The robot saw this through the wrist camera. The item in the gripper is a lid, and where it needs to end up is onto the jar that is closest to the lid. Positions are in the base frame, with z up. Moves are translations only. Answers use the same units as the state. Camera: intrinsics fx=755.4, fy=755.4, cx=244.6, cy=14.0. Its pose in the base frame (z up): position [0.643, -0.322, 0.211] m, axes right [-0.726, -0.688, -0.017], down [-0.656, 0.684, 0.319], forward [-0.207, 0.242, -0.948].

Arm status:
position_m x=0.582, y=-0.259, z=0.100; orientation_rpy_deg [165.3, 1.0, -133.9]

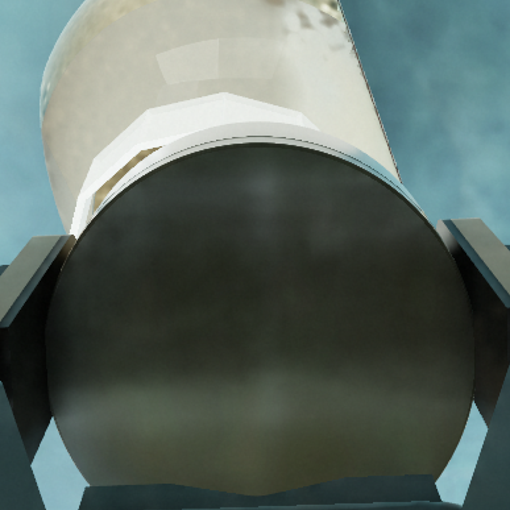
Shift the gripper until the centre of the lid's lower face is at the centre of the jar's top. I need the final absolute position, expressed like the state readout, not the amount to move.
x=0.587, y=-0.254, z=0.089
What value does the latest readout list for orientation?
[165.3, 1.0, -133.9]
